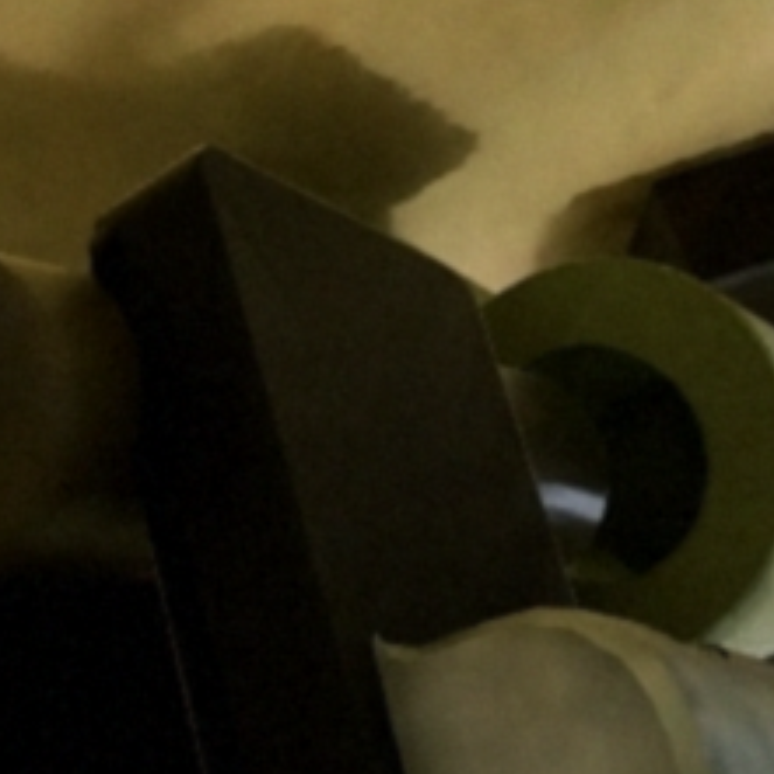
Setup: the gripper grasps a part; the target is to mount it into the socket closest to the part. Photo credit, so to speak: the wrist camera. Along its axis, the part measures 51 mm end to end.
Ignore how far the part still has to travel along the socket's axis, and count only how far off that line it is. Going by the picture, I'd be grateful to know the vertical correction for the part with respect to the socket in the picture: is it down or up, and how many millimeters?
Up, 2 mm

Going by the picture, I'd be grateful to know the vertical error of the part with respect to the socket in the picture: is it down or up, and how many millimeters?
Down, 2 mm

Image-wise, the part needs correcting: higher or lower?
Higher

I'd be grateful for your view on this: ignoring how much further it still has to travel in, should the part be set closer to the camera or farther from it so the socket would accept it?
closer

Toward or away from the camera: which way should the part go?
Toward the camera

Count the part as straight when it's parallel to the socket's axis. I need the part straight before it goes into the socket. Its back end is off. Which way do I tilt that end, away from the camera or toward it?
Toward the camera.

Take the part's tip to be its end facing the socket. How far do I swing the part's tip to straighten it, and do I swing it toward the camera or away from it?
4°, away from the camera

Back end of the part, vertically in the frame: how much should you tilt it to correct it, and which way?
3°, up
